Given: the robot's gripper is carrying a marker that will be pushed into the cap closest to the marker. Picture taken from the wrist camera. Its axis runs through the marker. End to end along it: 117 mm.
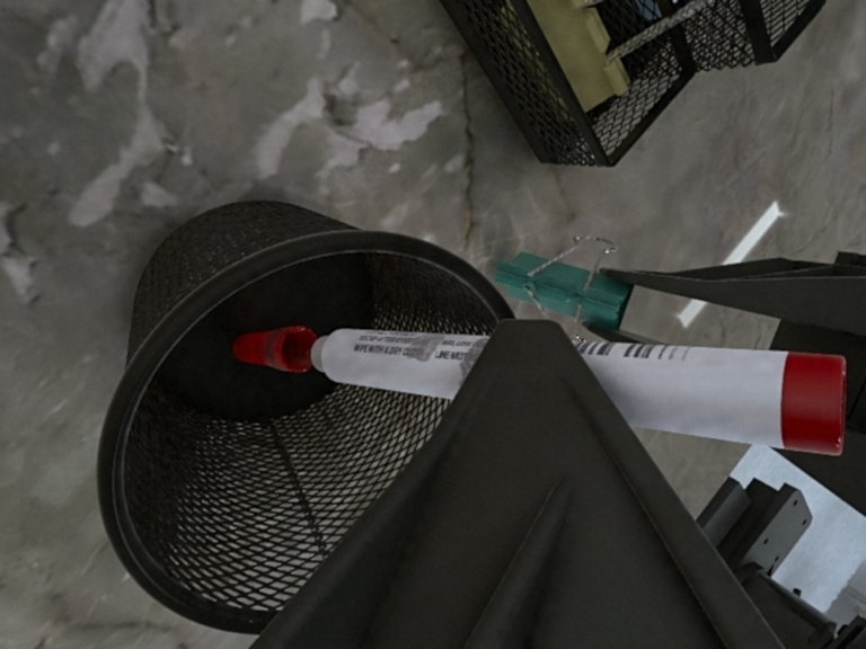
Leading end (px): [308, 352]
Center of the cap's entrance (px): [300, 349]
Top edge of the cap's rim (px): [301, 328]
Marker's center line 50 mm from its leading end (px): [446, 366]
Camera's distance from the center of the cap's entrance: 16.1 cm
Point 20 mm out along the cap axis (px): [340, 350]
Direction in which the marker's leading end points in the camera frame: [-0.76, -0.02, 0.65]
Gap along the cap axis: 12.4 mm
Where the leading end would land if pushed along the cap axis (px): [284, 351]

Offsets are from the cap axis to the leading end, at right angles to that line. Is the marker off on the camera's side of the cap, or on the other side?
the camera's side

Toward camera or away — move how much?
5.5 mm away from the camera.

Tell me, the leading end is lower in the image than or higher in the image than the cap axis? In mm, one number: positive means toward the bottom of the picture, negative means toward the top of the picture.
+0.8

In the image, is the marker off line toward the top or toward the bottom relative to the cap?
Toward the bottom

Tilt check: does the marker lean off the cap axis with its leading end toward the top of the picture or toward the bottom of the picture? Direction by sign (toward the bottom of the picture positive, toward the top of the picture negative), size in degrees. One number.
-2

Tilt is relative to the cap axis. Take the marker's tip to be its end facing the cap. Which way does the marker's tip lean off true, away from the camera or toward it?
Toward

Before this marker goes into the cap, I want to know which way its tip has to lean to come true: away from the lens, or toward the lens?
Away from the lens
